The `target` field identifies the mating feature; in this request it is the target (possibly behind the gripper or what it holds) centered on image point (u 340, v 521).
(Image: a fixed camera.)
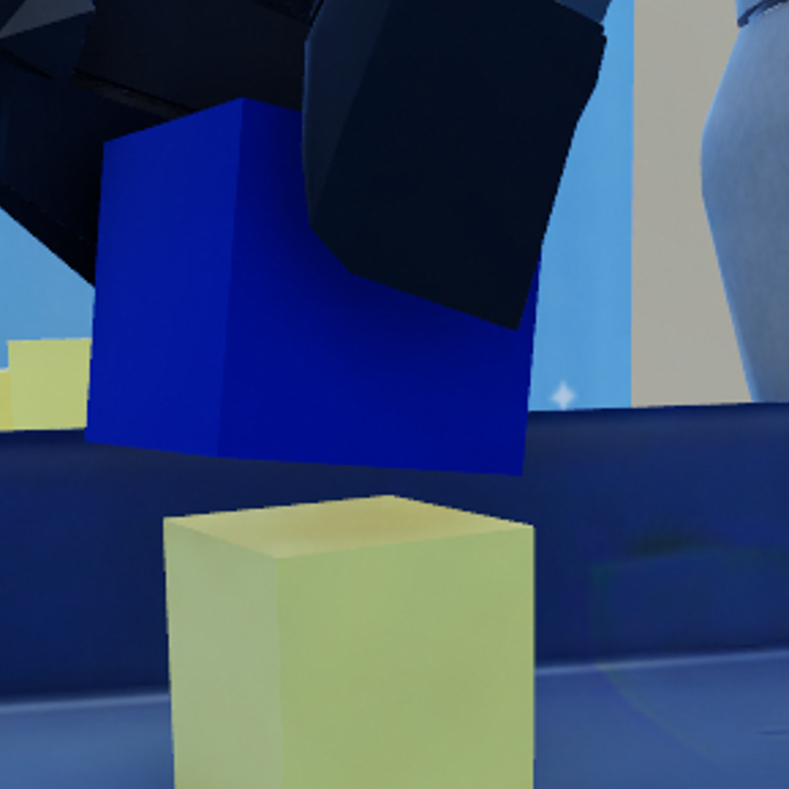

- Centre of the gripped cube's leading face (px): (302,458)
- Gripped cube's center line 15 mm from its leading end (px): (313,309)
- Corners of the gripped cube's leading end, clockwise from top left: (84,441), (363,459), (522,475), (217,457)
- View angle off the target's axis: 81°
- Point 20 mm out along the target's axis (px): (335,323)
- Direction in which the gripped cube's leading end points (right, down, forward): [-0.08, 0.99, 0.06]
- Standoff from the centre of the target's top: 6.6 mm
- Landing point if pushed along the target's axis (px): (304,522)
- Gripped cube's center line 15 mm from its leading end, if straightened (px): (298,308)
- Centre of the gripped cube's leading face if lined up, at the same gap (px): (339,457)

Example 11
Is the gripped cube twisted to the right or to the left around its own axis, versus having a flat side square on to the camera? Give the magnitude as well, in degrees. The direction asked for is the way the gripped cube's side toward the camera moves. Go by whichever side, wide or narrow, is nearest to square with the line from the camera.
Right, 34°

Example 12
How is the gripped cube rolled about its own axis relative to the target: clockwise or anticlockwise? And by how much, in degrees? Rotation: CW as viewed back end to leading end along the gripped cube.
Anticlockwise, 6°

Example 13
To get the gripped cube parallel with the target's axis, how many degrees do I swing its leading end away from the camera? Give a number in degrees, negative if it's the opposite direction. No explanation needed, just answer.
5

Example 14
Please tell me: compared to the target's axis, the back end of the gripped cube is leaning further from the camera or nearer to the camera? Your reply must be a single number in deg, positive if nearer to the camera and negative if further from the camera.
-5

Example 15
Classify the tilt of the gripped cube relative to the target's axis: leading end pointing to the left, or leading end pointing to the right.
Left

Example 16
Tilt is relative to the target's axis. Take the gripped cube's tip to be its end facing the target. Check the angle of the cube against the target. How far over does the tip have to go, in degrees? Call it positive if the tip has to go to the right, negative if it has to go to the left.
+6°
